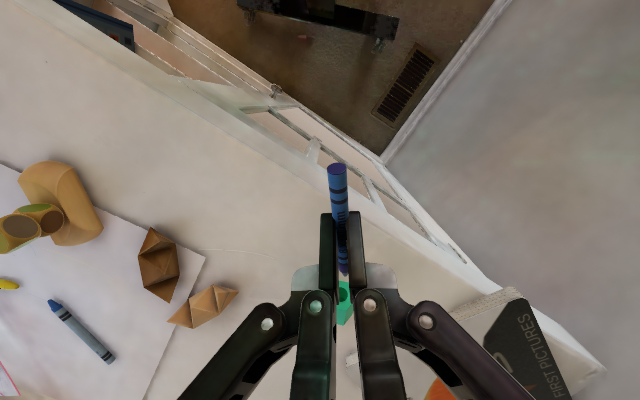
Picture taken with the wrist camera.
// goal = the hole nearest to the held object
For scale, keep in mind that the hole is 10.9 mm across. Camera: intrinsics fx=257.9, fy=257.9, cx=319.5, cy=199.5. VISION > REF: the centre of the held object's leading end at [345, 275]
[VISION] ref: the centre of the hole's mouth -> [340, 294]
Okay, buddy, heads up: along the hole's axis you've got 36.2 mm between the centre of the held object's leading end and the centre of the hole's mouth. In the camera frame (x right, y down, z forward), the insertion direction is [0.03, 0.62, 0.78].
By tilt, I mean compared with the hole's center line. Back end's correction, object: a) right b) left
a
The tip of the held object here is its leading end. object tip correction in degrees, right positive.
-5.8
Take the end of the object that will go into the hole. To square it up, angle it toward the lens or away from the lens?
Away from the lens
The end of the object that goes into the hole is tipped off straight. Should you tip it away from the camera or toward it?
away
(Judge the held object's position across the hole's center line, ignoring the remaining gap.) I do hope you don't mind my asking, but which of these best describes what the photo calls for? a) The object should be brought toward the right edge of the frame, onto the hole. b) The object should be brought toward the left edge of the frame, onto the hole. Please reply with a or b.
b
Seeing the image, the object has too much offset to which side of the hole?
The right
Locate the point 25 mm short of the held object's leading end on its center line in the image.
[343, 253]
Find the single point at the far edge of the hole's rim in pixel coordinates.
[341, 287]
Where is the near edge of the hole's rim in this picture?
[339, 301]
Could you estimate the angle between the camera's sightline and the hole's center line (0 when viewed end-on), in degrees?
18.5
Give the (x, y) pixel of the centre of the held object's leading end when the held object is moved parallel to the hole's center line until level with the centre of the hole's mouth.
[342, 294]
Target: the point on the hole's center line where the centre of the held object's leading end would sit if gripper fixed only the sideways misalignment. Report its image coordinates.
[342, 275]
